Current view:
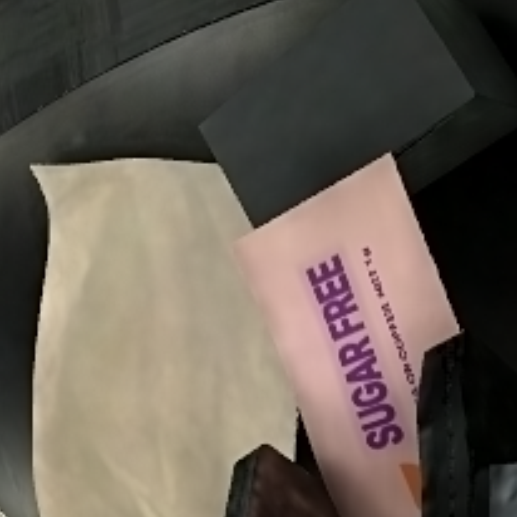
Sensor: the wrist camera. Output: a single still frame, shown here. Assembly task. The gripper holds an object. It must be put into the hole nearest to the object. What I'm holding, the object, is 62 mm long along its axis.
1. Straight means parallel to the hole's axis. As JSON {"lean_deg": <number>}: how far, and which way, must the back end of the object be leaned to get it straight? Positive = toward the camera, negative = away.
{"lean_deg": -2}

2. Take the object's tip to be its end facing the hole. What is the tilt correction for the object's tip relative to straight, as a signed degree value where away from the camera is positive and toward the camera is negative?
-2°

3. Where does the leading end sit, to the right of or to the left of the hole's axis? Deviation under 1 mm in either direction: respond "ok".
left

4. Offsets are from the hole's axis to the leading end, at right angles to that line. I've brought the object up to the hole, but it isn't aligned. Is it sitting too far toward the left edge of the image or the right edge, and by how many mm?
The left edge, 12 mm

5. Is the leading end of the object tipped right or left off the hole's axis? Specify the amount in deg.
right, 7°

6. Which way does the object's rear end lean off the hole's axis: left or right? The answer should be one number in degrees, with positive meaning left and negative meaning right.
7

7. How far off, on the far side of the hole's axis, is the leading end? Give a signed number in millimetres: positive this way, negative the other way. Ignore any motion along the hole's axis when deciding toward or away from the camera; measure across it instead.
-25

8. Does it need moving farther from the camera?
Yes.
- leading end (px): [307, 198]
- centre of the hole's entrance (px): [370, 174]
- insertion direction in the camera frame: [-0.47, -0.88, 0.00]
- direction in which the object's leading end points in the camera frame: [-0.35, -0.94, 0.02]
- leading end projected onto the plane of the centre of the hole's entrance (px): [294, 176]
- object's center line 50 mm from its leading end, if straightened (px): [448, 460]
